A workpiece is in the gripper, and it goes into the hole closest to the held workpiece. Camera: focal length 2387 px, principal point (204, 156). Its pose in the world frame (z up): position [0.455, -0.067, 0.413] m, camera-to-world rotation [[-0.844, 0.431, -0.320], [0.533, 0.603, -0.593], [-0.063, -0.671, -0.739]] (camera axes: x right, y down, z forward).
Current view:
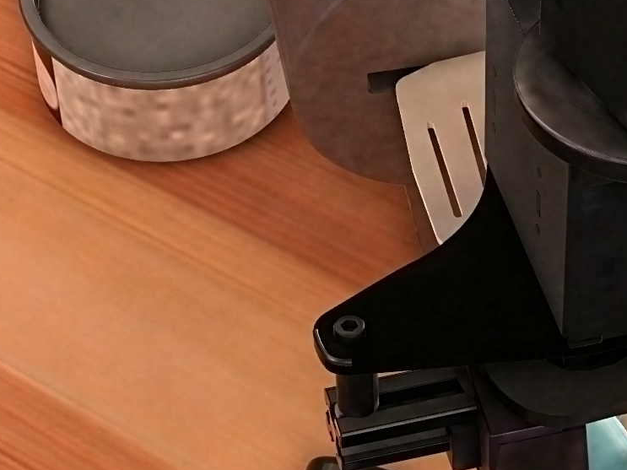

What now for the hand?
Twist the workpiece 6° clockwise, as seen from its back end. Move the workpiece 3 mm left and 4 mm away from the camera. Then guide it straight in.
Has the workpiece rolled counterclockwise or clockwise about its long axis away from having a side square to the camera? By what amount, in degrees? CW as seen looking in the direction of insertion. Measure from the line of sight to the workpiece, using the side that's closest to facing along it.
clockwise, 8°
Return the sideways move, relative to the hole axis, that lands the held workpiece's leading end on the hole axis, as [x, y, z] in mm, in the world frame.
[2.0, -0.9, -4.3]
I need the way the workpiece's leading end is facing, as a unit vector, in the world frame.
[-0.40, -0.91, 0.03]
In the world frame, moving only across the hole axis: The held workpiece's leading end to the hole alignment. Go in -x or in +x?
+x
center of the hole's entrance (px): (461, 71)
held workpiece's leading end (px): (472, 56)
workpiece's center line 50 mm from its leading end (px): (530, 245)
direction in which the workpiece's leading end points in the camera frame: [-0.15, -0.75, 0.65]
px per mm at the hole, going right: 4.9
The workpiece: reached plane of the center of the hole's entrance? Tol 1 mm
yes
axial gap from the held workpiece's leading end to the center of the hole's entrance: 0 mm
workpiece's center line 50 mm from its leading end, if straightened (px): (530, 240)
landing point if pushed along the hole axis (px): (472, 54)
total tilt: 2°
